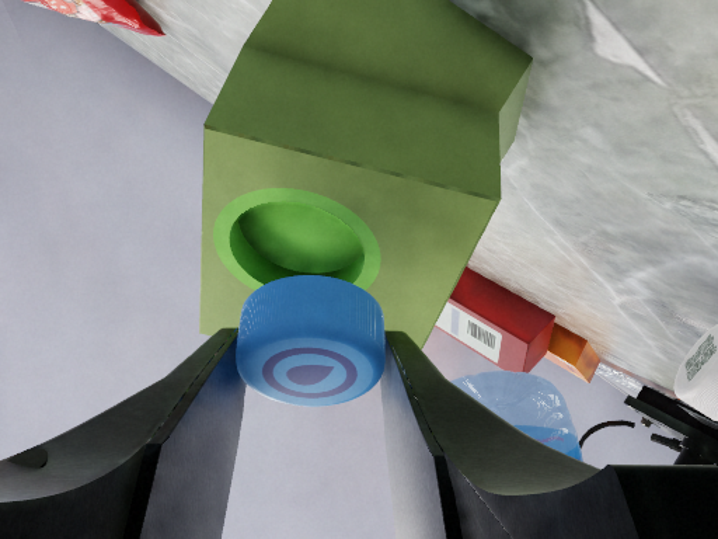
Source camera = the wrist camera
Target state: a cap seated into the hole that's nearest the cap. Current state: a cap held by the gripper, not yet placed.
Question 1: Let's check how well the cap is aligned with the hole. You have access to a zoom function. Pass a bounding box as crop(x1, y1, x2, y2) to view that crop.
crop(150, 90, 530, 470)
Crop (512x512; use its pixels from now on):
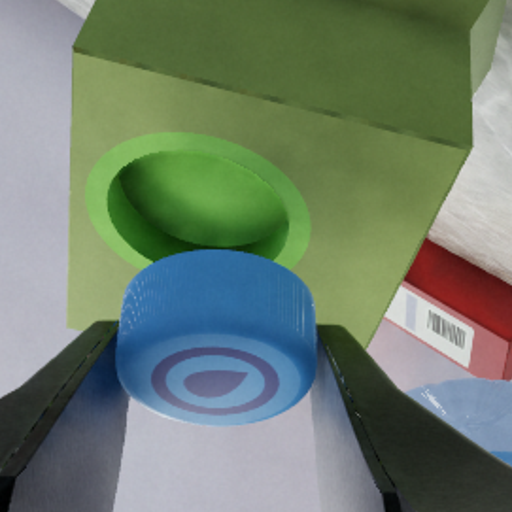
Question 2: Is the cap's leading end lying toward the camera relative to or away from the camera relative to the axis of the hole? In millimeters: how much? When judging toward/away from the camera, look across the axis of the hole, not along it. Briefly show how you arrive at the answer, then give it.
Leading end at (219, 312), hole at (197, 219)
Gap along the axis ≈ 18.7 mm
Pushed straight in, it lands at (237, 231)
Its miss has a component of 2.9 px away from the camera
Scale that way ≈ 3.56 px/mm
Offset = 2.9 / 3.56 = 0.8 mm
Answer: away, 0.8 mm
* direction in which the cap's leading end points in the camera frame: [0.00, -0.75, 0.66]
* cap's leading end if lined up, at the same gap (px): (176, 298)
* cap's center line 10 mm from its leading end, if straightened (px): (208, 360)
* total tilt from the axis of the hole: 8°
